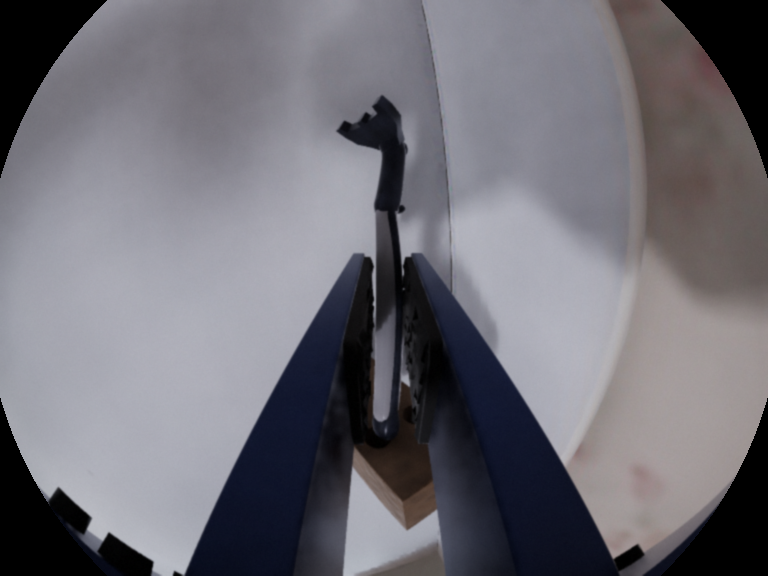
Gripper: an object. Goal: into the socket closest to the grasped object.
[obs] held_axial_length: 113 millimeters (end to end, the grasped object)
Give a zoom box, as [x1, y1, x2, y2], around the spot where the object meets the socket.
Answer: [320, 330, 460, 470]
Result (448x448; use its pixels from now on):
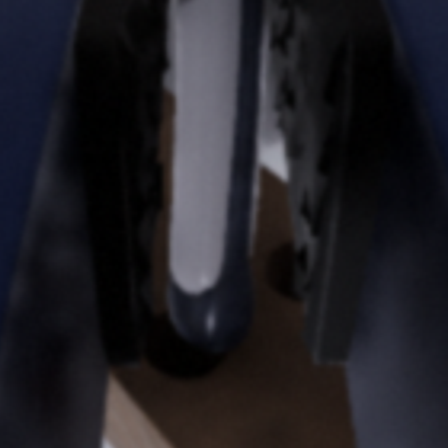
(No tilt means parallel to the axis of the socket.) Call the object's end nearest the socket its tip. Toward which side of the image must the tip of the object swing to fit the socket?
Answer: Right
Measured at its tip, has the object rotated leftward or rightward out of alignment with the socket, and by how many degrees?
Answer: Leftward, 8°
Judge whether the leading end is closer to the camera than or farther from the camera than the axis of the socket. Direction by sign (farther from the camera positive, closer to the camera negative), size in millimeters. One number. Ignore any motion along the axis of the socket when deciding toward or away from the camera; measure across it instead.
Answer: -1
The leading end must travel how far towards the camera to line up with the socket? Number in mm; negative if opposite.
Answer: -1
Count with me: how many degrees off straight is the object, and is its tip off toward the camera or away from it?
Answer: 12 degrees, toward the camera.
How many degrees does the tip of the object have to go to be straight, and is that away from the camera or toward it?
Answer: 12°, away from the camera
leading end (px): [211, 334]
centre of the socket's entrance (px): [183, 342]
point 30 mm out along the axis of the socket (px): [147, 160]
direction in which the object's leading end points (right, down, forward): [0.00, 0.99, 0.13]
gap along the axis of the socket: 2 mm
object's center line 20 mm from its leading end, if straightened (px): [192, 218]
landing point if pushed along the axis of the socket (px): [212, 343]
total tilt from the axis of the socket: 14 degrees
